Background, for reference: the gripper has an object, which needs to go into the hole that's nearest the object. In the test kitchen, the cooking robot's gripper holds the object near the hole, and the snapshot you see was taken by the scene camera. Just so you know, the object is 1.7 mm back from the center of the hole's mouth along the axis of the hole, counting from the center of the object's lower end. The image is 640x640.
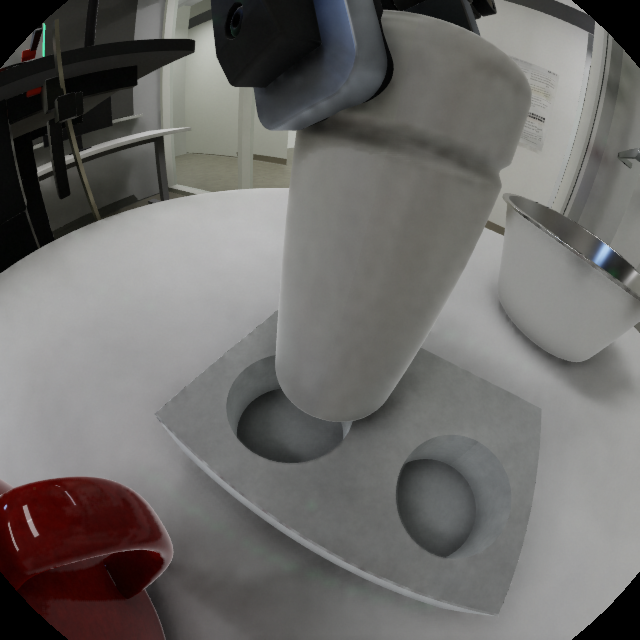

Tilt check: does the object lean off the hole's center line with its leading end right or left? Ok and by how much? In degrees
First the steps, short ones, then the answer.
Leading end at [334, 371]
50 mm back along its center line: [380, 223]
If it were straight, that would be at [364, 216]
The difference has a component of 15.6 px right
At about 4.95 px/mm, that's 15.6 / 4.95 = 3.2 mm
Its tail end leans asin(3.2 / 50) = 4° that way, so its leading end points left
Final answer: left, 4°

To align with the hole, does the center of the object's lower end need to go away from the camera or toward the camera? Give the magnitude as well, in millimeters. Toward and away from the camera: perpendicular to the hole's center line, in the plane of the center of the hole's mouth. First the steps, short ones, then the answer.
Leading end at [334, 371], hole at [290, 402]
Gap along the axis ≈ 1.7 mm
Pushed straight in, it lands at [333, 374]
Its miss has a component of 32.7 px away from the camera
Scale that way ≈ 2.69 px/mm
Offset = 32.7 / 2.69 = 12.2 mm
Final answer: toward, 12.2 mm

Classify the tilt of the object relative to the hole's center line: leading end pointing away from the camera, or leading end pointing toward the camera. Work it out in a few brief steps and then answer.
If it were straight, the object would be seen about 38° from end-on
It's seen about 37° from end-on
Its tail end leans 38 - 37 = 1° toward the camera, so its leading end points away from the camera
Final answer: away
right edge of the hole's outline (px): [354, 409]
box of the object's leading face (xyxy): [276, 329, 388, 424]
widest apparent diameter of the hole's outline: 128 px
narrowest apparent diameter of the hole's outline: 109 px
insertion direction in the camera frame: [-0.09, 0.74, 0.67]
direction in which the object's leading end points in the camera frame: [-0.15, 0.71, 0.69]
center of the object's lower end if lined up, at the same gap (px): [290, 399]
